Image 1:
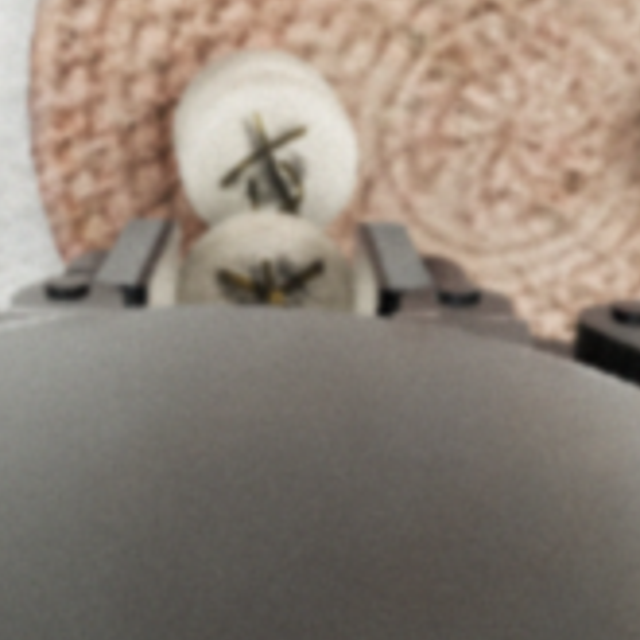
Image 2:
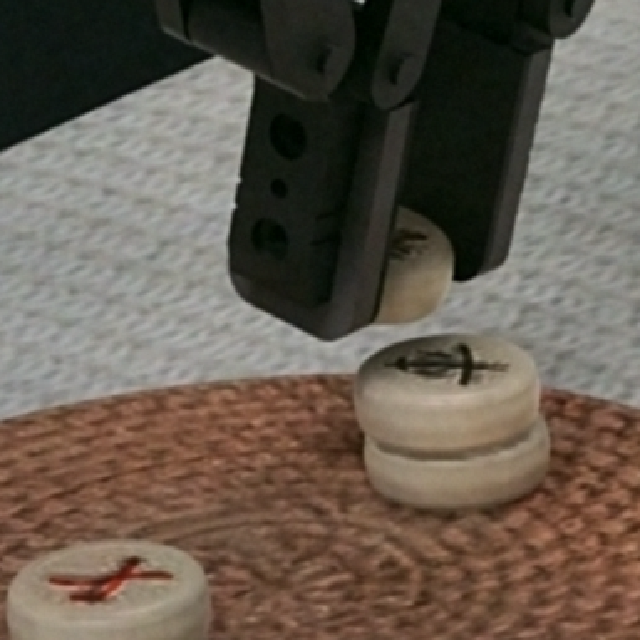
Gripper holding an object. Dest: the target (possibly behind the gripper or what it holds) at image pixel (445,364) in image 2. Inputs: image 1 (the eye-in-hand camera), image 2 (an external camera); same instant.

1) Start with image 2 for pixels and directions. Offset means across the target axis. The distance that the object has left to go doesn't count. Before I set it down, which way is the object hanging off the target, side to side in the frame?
Left
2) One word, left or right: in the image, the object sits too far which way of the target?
left
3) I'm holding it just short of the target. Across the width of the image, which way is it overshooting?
To the left.
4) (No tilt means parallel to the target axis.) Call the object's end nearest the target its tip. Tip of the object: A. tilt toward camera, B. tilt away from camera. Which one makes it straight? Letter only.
A
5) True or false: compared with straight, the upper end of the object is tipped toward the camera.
True
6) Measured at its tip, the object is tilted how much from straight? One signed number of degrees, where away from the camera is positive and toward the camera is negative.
+5.4°
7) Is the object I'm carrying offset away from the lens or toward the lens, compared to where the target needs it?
It's offset away from the lens.
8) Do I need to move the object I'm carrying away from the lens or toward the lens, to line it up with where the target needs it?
I need to move it toward the lens.
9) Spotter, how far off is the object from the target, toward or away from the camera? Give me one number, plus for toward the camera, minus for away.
-10.4 mm
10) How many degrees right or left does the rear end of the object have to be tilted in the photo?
13.0° left.
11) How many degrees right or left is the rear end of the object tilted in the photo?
13.0° right.
